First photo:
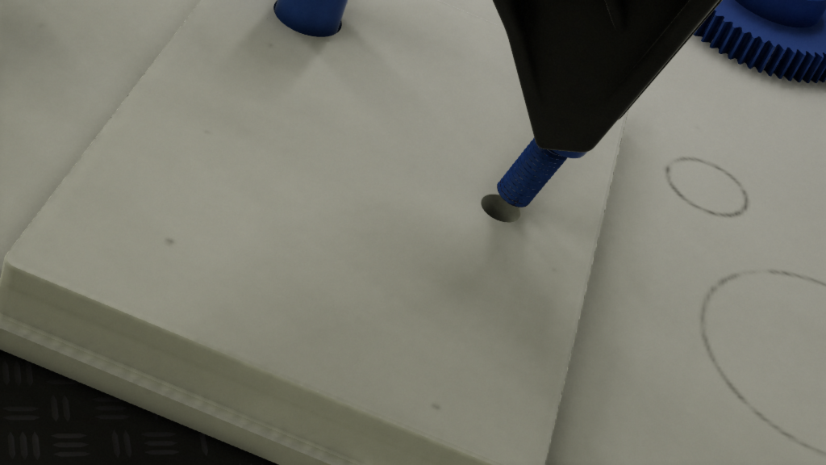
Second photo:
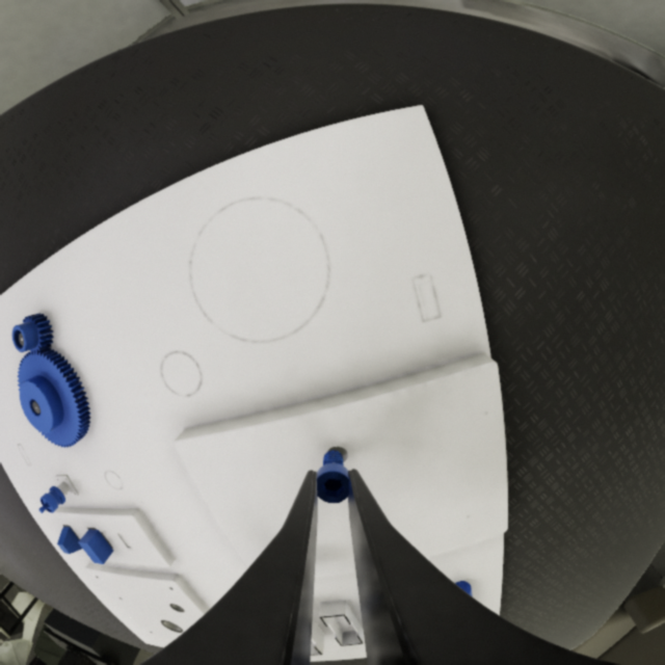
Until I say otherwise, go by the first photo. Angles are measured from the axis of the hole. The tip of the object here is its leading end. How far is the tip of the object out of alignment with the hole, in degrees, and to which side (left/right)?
11 degrees, left
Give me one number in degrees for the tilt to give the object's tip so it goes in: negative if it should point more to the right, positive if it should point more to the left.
-11°
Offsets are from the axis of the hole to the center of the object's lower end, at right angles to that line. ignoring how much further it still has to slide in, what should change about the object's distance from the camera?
make it closer
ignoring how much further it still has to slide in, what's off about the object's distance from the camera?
it's too far
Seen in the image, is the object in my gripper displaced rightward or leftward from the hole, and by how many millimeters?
Rightward, 1.1 mm
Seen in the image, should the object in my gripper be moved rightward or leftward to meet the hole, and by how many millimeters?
Leftward, 1.1 mm
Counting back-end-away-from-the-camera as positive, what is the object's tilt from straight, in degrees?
-4 degrees
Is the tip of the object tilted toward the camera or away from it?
away
